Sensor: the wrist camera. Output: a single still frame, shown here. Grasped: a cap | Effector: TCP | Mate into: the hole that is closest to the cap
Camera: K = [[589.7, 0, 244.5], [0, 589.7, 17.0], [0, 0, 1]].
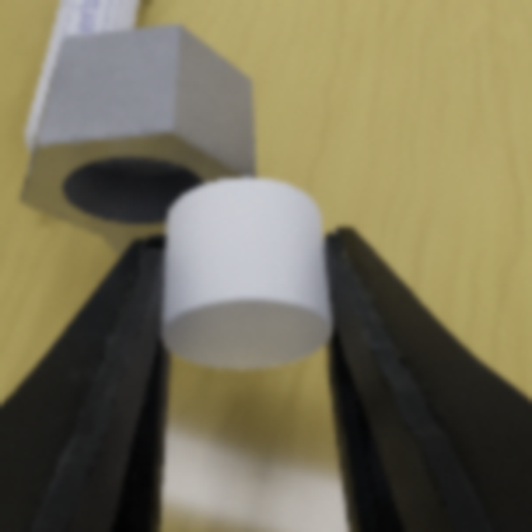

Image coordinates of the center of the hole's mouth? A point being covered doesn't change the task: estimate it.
(136, 193)
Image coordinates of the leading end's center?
(244, 221)
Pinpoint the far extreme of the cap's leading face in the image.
(238, 259)
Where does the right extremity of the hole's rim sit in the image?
(208, 194)
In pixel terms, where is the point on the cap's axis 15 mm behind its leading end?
(246, 314)
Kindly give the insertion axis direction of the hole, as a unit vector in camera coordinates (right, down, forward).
[-0.03, -0.73, 0.68]
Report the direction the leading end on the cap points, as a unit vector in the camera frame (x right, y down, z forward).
[-0.02, -0.65, 0.76]
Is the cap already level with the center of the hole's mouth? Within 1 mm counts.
no
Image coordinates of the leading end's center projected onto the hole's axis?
(130, 245)
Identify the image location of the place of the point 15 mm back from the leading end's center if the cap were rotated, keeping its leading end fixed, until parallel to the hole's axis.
(247, 319)
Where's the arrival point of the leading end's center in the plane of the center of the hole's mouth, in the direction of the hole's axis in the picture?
(242, 168)
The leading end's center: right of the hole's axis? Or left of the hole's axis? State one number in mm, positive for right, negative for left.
19.0
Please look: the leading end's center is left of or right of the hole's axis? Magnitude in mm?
right, 19.0 mm
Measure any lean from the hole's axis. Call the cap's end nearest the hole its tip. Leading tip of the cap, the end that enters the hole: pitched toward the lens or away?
Away
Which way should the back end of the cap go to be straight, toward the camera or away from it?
Away from the camera, by 6.6°.
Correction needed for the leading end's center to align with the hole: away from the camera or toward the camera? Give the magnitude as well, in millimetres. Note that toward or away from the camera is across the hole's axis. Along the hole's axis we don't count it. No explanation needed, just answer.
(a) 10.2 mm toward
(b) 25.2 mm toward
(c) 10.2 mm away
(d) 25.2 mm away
c
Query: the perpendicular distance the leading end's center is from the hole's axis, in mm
21.6 mm
